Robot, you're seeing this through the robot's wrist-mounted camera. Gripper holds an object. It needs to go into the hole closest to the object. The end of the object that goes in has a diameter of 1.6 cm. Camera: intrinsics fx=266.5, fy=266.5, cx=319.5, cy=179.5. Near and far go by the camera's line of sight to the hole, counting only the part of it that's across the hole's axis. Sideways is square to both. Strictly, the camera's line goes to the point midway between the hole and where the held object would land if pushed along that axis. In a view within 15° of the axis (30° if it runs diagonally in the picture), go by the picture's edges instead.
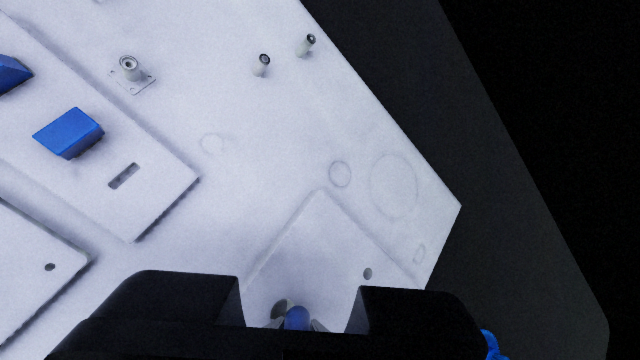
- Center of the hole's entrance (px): [283, 312]
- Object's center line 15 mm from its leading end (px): [296, 327]
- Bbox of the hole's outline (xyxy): [270, 299, 295, 326]
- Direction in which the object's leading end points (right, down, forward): [-0.05, 0.16, 0.99]
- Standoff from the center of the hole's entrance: 7 mm
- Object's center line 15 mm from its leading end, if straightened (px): [308, 327]
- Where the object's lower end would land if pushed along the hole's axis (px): [293, 314]

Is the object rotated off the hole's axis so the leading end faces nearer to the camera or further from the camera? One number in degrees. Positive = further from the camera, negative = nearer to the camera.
22.0

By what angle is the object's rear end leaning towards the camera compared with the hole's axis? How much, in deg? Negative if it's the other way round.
22.0

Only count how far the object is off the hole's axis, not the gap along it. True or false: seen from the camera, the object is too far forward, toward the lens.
False

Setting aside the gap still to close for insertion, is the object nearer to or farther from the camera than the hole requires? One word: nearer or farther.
farther

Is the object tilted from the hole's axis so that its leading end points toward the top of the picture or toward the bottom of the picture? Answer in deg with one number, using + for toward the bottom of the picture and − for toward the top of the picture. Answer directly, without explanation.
-15.8

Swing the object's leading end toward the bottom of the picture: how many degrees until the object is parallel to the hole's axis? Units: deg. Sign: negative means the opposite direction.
15.8
